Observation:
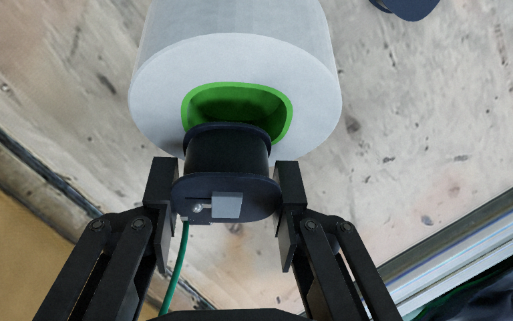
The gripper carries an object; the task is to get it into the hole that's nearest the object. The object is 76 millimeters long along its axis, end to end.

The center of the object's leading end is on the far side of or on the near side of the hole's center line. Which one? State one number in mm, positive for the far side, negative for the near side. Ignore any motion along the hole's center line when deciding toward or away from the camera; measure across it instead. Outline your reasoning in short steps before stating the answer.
Leading end at (227, 148), hole at (236, 121)
Gap along the axis ≈ 3.1 mm
Pushed straight in, it lands at (227, 141)
Its miss has a component of 20.5 px to the far side
Scale that way ≈ 1.67 px/mm
Offset = 20.5 / 1.67 = 12.3 mm
Final answer: 12.3
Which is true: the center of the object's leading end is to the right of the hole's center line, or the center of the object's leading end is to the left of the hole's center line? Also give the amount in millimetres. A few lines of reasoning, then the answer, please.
Leading end at (227, 148), hole at (236, 121)
Gap along the axis ≈ 3.1 mm
Pushed straight in, it lands at (227, 141)
Its miss has a component of 8.7 px left
Scale that way ≈ 2.87 px/mm
Offset = 8.7 / 2.87 = 3.0 mm
Final answer: Left, 3.0 mm
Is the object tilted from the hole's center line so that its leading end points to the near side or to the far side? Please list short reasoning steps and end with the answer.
Leading end at (227, 148)
50 mm back along its center line: (223, 296)
If it were straight, that would be at (222, 297)
The difference has a component of 0.8 px to the near side
At about 0.52 px/mm, that's 0.8 / 0.52 = 1.5 mm
Its rear end leans asin(1.5 / 50) = 2° that way, so its leading end points to the far side
Final answer: Far side
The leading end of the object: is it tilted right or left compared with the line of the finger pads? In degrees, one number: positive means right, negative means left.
0
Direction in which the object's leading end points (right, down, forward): [-0.03, -0.85, 0.53]
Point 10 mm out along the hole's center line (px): (236, 146)
